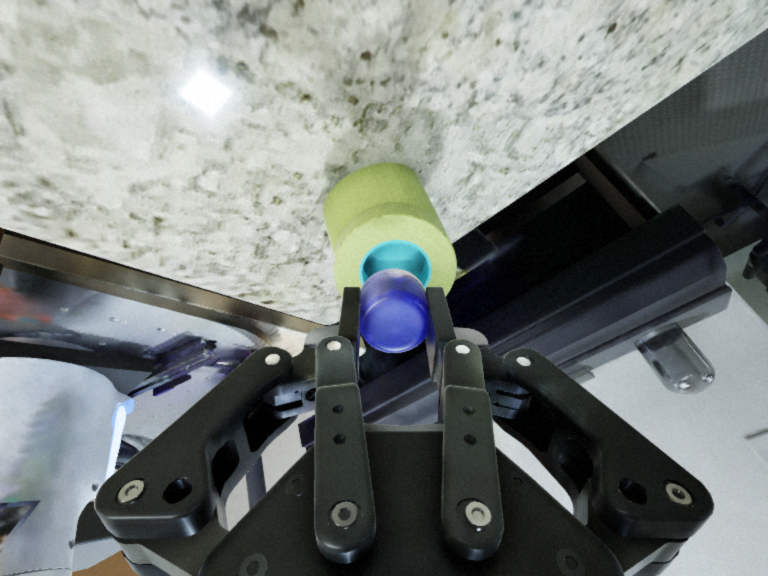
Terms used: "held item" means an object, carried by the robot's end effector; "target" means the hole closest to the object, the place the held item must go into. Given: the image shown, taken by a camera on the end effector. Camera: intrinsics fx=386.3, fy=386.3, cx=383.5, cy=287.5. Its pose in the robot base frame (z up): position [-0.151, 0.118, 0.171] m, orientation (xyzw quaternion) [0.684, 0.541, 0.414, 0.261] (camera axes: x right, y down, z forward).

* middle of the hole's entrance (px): (395, 272)
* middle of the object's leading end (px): (392, 299)
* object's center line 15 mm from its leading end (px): (394, 315)
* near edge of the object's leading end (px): (388, 268)
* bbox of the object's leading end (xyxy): [358, 268, 425, 327]
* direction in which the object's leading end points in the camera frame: [-0.03, -0.44, 0.90]
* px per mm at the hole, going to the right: 1.9
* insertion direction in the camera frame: [-0.05, -0.53, 0.84]
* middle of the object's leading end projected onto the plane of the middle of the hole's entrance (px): (388, 268)
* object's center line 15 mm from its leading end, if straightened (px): (394, 318)
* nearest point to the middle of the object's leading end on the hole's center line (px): (399, 304)

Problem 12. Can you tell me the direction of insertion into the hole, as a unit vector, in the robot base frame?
[0.43, 0.18, -0.88]

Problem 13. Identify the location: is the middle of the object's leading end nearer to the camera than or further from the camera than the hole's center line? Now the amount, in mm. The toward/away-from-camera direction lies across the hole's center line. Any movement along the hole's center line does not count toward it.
3.4 mm nearer

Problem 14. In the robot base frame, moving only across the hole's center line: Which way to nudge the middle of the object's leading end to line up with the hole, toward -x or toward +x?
+x

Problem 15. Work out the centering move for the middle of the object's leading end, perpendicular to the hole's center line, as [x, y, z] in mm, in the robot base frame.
[3.0, 2.8, 2.1]

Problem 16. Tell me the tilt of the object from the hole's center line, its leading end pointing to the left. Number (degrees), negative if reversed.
0

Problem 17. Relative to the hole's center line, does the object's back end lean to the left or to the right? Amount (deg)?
0°

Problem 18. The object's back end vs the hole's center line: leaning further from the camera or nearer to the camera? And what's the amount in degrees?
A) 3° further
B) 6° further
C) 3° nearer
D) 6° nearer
D

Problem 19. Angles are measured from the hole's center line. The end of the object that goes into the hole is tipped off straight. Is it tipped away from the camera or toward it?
away
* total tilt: 6°
